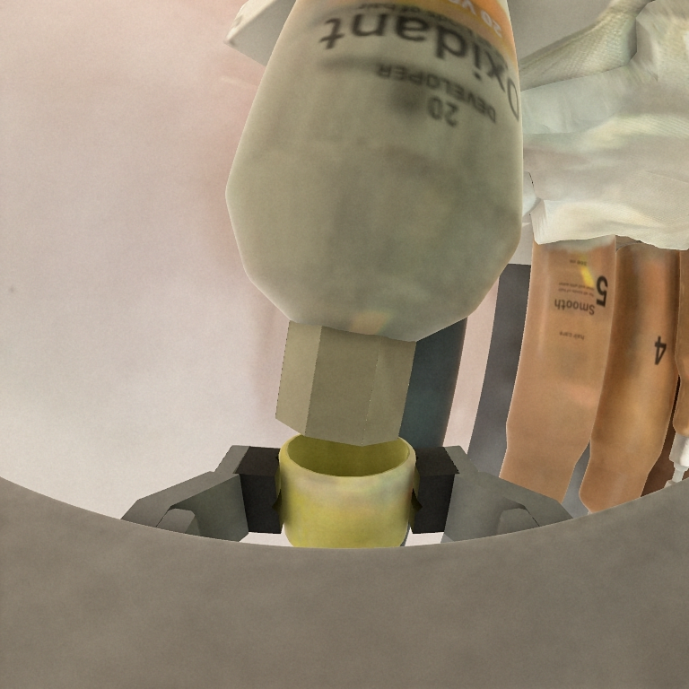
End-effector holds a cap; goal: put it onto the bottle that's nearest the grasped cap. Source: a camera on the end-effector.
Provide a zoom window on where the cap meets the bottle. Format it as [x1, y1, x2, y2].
[190, 330, 470, 610]
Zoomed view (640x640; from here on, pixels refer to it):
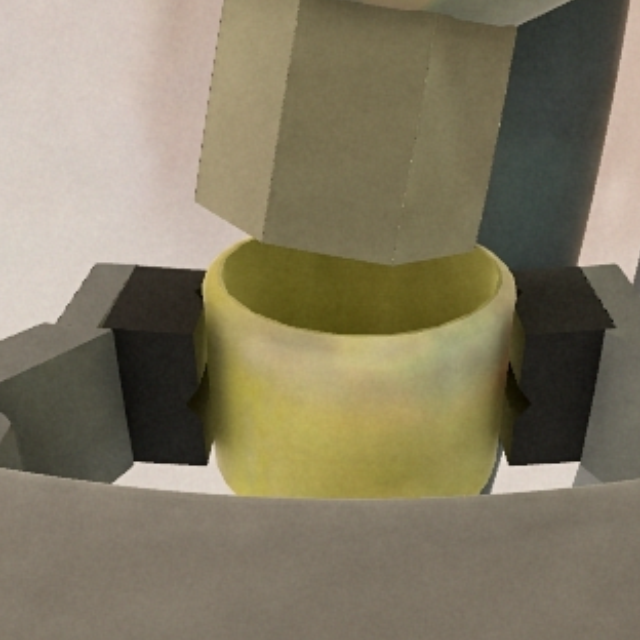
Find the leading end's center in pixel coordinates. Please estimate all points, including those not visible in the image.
(359, 269)
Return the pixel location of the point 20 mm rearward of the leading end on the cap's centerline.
(356, 419)
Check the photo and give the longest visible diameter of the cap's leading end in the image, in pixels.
315 px
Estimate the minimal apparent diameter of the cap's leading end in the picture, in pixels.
129 px
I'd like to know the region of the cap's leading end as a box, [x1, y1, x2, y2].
[201, 216, 516, 345]
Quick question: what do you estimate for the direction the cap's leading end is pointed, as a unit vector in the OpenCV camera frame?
[0.02, -0.99, -0.11]
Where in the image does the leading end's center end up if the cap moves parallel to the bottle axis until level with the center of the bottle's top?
(371, 203)
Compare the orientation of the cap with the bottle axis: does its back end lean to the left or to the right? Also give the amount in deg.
right, 8°
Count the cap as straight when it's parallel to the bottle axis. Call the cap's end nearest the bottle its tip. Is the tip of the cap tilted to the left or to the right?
The tip is tilted to the left.
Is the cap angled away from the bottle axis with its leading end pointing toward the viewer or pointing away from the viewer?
toward
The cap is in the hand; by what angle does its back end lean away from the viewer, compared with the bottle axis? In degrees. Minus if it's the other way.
+4
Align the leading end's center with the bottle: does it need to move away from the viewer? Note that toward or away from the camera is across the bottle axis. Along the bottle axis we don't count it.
no
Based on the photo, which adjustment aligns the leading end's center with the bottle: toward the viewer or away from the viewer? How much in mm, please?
toward, 5.6 mm
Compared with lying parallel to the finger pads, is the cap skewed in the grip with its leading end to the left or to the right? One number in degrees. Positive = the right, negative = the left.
0
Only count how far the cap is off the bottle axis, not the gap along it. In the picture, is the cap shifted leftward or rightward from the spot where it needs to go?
It's shifted rightward.
